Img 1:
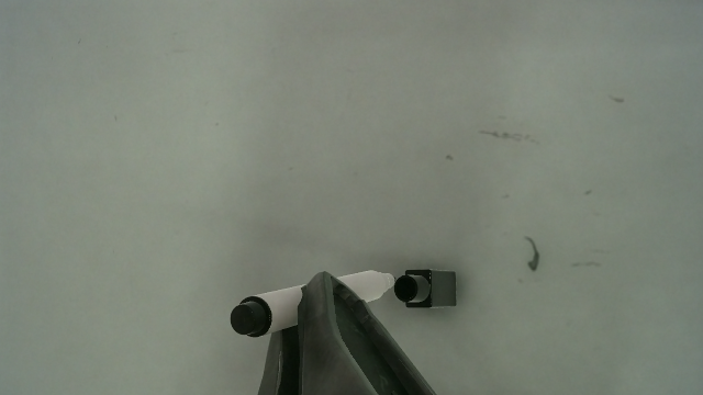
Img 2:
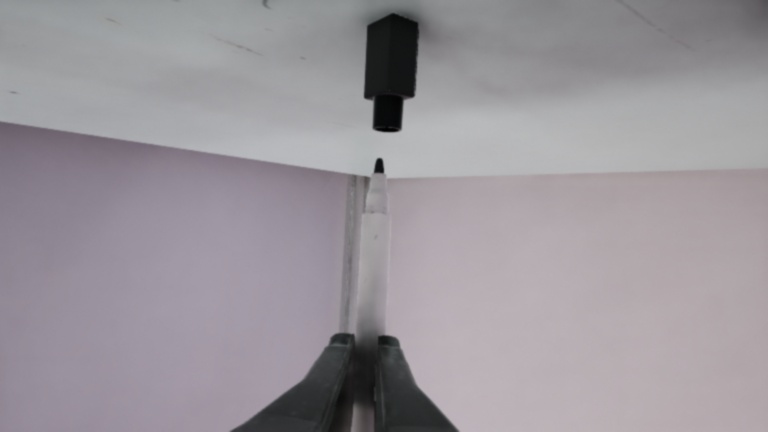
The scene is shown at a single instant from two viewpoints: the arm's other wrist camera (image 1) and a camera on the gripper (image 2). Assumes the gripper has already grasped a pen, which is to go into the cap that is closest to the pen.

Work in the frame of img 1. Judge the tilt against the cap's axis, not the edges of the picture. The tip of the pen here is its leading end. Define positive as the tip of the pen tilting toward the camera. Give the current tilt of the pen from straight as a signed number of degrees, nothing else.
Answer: -5

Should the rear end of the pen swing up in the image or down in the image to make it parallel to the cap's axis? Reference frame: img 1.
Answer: Up

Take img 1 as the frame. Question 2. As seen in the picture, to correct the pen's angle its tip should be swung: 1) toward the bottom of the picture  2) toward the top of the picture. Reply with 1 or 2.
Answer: 1
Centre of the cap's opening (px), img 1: [405, 288]
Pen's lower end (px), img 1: [393, 279]
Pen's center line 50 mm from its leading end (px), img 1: [324, 297]
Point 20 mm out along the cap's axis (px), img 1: [378, 288]
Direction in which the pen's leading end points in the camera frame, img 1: [0.43, 0.01, 0.90]
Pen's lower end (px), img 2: [379, 158]
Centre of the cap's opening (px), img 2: [387, 129]
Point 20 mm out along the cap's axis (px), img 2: [383, 193]
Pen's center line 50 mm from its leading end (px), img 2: [371, 319]
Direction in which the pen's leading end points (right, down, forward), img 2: [0.05, -0.99, 0.16]
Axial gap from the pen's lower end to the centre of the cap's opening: 8.8 mm
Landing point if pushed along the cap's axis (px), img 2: [381, 130]
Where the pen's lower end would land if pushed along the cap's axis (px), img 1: [405, 279]

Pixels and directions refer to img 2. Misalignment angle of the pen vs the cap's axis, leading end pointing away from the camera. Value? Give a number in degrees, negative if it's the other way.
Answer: 8

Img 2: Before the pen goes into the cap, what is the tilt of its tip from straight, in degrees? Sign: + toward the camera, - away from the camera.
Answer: -8°
